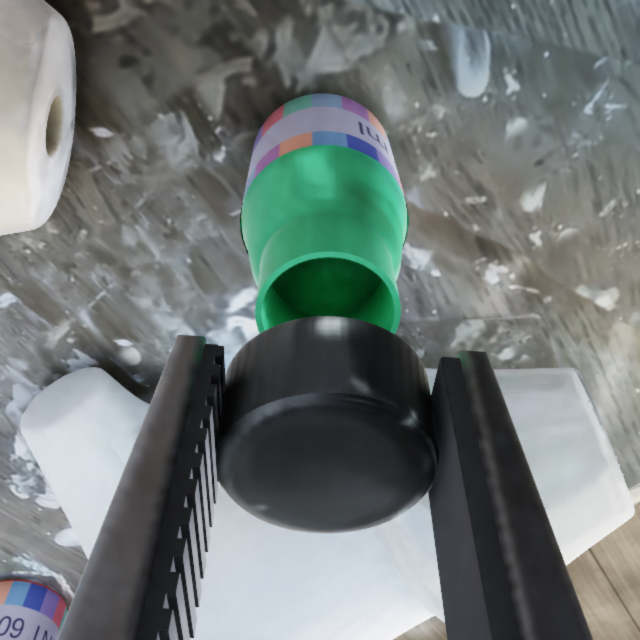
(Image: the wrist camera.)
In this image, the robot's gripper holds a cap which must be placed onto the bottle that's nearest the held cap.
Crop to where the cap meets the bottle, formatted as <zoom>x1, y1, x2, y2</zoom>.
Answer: <zoom>120, 180, 480, 540</zoom>
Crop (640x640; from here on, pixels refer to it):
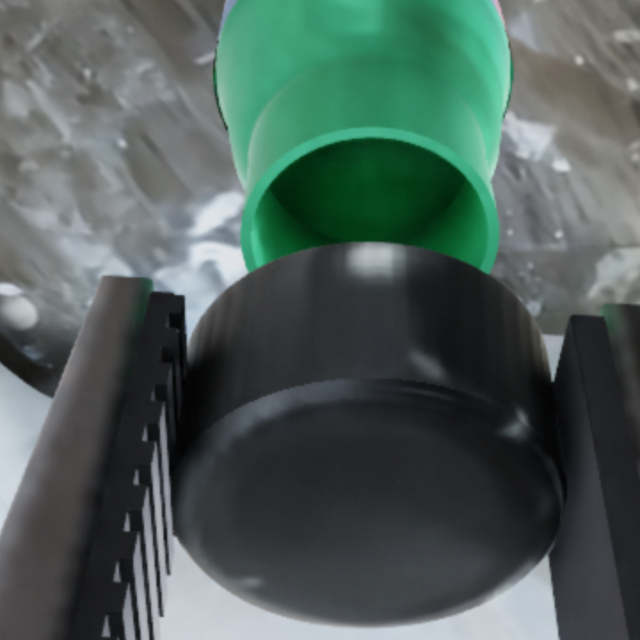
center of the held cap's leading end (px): (366, 378)
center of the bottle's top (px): (369, 240)
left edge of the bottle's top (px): (239, 245)
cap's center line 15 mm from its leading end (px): (367, 502)
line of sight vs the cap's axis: 47°
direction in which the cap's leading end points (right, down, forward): [0.00, -0.65, 0.76]
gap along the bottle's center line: 17.2 mm
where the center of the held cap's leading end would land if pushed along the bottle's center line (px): (363, 275)
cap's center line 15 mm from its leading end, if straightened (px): (369, 491)

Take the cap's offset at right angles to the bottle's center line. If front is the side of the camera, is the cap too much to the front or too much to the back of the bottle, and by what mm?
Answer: Too much to the back, 4.6 mm.

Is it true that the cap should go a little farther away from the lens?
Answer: No

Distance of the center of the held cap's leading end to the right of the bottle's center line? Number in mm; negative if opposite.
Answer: -0.9

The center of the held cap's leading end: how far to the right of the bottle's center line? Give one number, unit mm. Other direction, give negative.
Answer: -0.9

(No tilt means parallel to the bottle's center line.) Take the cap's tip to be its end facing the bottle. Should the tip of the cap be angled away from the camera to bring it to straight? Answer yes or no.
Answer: yes

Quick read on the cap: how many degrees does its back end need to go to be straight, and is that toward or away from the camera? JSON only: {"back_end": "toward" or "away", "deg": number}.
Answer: {"back_end": "toward", "deg": 5}

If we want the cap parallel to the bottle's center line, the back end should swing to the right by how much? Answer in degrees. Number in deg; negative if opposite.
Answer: 1
